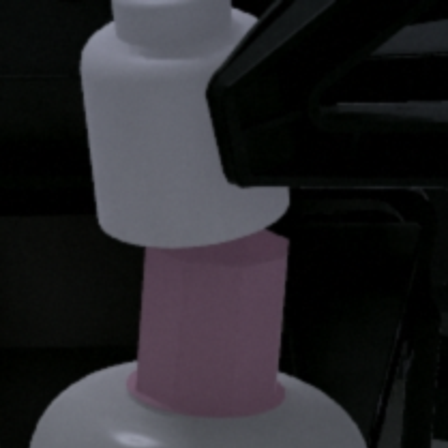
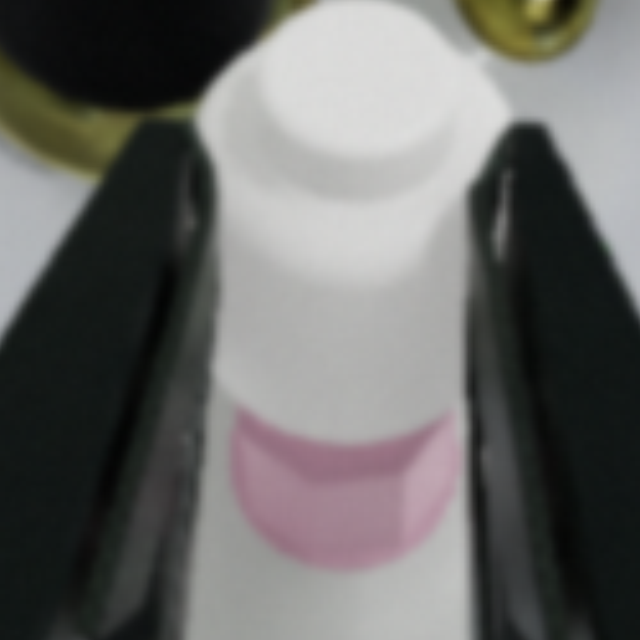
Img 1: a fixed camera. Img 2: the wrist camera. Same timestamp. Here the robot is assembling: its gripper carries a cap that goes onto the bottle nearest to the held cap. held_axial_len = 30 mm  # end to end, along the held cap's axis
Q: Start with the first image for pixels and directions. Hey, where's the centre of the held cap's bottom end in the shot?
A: x=193, y=209

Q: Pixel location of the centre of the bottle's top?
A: x=218, y=242

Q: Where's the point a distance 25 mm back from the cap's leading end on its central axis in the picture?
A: x=173, y=18

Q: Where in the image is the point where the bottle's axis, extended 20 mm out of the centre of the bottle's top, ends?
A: x=231, y=87

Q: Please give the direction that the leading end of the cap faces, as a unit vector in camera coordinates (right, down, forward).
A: [0.11, 0.90, 0.42]

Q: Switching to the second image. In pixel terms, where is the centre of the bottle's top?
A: x=341, y=377

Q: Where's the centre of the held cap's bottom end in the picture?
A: x=347, y=310

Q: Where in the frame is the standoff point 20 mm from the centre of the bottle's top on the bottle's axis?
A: x=338, y=276

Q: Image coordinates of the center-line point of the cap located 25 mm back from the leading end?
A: x=356, y=111

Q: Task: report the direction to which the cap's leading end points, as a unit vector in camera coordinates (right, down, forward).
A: [-0.01, 0.64, 0.76]

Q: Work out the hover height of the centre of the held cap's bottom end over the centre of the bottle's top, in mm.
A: 4.6 mm

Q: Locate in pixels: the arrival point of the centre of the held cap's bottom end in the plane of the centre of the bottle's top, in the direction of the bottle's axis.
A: x=348, y=332

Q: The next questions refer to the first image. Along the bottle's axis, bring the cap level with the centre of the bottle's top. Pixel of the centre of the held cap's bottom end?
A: x=190, y=244

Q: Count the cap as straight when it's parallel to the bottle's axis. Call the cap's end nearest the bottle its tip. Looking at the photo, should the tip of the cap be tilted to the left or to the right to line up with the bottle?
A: To the left.

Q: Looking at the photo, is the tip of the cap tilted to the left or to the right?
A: To the right.

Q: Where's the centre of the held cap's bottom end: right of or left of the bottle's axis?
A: left

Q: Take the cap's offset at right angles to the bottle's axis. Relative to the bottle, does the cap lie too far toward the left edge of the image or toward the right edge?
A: It lies too far toward the left edge.

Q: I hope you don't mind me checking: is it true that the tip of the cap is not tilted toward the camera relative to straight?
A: Yes

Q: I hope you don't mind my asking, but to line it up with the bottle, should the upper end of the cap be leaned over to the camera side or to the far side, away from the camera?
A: Far side

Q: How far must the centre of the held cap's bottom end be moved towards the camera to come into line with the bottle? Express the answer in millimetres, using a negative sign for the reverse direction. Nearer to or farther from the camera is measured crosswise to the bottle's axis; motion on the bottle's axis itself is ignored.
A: -1.6

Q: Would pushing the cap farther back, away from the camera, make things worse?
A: No

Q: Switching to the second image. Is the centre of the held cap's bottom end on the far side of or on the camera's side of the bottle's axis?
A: far side

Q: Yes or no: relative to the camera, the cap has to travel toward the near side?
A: Yes
